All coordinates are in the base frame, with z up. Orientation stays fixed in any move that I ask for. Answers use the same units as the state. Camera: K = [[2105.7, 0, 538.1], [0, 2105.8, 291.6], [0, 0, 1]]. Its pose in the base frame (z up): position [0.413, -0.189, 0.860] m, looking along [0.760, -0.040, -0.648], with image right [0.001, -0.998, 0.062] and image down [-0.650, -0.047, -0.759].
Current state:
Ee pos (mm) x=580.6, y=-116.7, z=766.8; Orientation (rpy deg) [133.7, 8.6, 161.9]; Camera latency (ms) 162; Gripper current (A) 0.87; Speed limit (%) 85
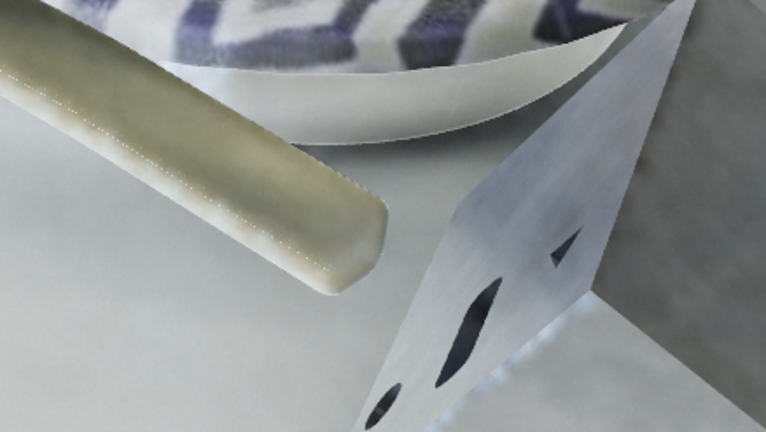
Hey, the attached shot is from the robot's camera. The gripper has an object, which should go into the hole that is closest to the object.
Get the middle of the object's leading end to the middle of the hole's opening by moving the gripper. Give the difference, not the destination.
x=0.4, y=-8.7, z=-8.7
